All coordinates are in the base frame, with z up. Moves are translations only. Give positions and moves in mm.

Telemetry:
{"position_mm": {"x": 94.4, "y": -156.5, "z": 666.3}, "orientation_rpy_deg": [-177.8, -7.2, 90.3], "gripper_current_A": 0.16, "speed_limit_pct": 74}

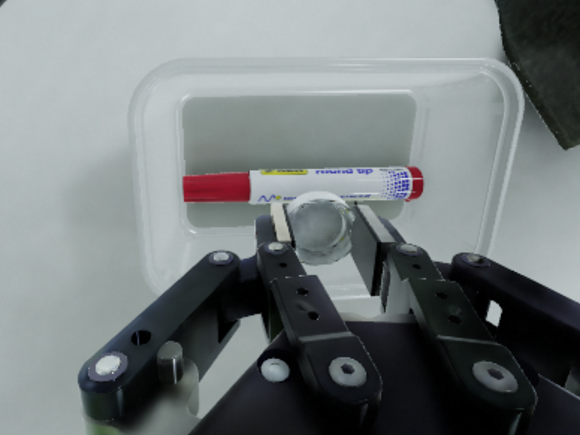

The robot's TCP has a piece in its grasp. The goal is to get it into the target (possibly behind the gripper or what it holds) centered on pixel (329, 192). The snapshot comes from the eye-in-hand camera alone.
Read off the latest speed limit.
74%
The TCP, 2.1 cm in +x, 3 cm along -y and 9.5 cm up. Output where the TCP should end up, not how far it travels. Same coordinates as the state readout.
{"x": 115.4, "y": -186.5, "z": 761.3}
